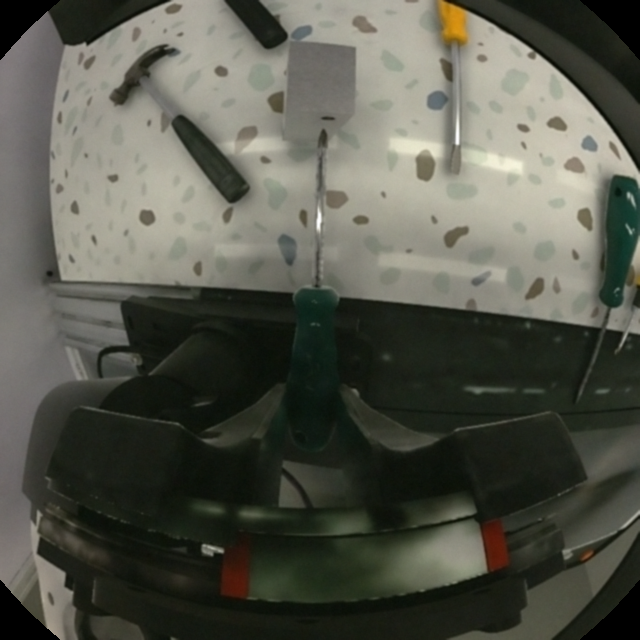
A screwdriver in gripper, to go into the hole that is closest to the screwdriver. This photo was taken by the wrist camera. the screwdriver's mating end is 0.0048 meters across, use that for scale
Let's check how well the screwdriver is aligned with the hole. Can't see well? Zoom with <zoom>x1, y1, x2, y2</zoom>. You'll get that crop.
<zoom>270, 90, 370, 190</zoom>
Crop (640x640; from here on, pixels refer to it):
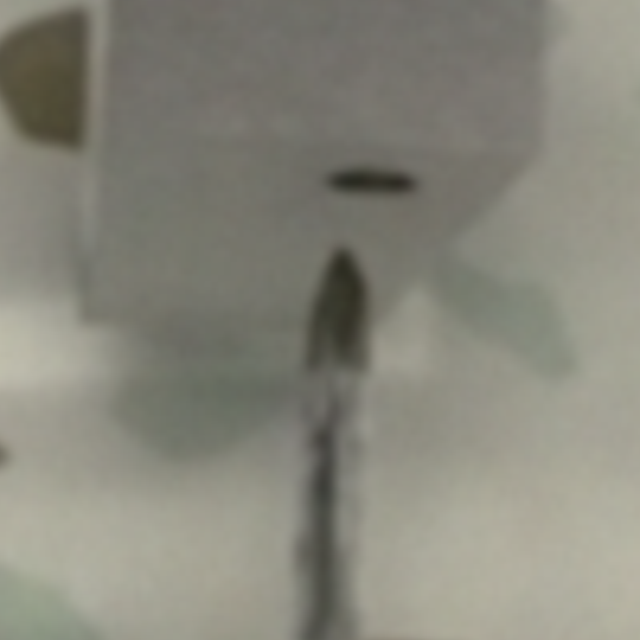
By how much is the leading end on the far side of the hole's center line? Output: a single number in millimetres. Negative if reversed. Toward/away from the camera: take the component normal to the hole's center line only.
6.7
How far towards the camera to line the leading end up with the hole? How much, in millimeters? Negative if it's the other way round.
6.7
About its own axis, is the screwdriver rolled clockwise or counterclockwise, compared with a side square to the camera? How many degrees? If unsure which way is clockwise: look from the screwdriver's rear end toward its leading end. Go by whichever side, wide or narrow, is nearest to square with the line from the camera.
Can't tell exactly from this view: probably between 14° clockwise and 30° counterclockwise. I'd look again from closer, or from another side.
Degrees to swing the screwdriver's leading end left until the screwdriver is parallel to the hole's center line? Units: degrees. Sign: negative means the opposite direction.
0
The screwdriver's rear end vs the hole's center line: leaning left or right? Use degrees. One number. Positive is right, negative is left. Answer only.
0
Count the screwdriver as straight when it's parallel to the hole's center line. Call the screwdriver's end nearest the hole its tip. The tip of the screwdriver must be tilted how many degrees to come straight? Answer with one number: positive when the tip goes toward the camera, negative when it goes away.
+9°
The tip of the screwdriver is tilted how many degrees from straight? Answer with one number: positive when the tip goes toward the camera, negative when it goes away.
-9°
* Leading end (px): (342, 249)
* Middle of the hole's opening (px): (371, 182)
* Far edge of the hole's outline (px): (370, 195)
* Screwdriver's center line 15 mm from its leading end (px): (334, 438)
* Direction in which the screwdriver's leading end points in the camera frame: [0.04, -0.96, -0.26]
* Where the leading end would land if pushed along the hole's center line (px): (343, 206)
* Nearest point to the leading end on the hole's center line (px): (370, 226)
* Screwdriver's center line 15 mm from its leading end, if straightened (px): (335, 445)
